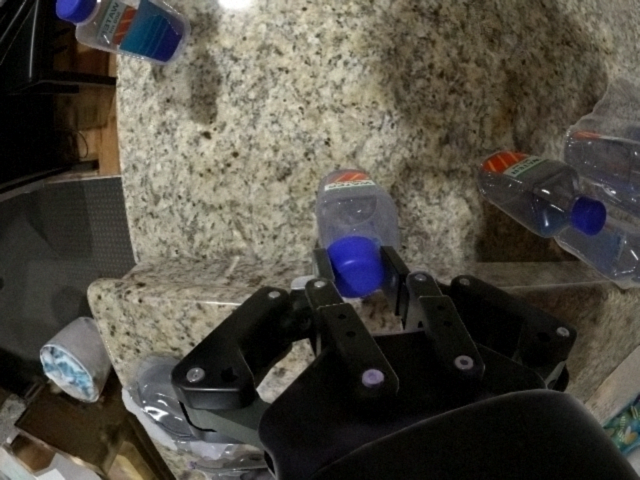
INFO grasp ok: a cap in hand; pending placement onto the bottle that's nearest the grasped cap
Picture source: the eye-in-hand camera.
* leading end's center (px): [351, 257]
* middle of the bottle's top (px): [367, 254]
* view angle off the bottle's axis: 24.9°
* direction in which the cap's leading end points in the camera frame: [-0.08, -0.66, 0.75]
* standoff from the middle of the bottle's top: 32.7 mm
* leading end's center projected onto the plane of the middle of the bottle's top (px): [347, 236]
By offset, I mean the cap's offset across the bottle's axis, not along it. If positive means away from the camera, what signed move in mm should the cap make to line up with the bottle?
+16.2 mm
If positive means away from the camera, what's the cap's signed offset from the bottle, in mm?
-16.2 mm
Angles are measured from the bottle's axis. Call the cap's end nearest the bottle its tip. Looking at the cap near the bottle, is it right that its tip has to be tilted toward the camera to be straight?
No
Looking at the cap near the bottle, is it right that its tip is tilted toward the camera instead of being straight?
Yes
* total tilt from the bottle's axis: 20.8°
